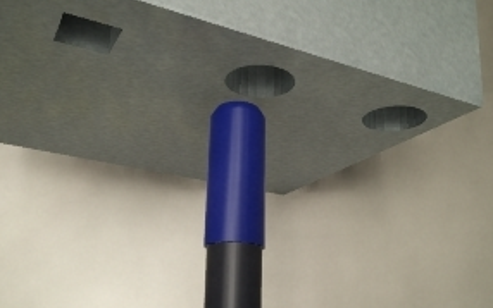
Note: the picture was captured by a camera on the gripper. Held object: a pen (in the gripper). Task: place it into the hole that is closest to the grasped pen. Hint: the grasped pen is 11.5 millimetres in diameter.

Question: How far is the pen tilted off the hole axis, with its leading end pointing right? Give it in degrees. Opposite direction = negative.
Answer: -1
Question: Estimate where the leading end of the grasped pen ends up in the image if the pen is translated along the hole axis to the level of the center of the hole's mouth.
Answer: (239, 69)
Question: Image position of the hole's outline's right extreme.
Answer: (295, 83)
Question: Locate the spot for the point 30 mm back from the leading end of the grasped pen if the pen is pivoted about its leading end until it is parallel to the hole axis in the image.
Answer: (231, 258)
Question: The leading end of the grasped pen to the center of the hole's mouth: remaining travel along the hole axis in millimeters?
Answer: 9.2 mm
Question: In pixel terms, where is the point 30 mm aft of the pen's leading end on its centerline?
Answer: (234, 258)
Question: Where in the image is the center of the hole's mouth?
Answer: (259, 82)
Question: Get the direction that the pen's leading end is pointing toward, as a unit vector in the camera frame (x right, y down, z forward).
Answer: [0.03, -0.97, 0.26]
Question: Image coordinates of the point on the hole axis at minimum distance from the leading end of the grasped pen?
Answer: (258, 122)
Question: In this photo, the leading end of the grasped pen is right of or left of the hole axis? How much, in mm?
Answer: left, 4.3 mm
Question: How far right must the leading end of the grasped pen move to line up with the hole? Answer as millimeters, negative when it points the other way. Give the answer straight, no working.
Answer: 4.3
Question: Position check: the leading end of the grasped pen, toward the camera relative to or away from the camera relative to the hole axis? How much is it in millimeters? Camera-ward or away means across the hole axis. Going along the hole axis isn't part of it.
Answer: toward, 5.3 mm
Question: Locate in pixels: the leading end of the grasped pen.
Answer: (238, 110)
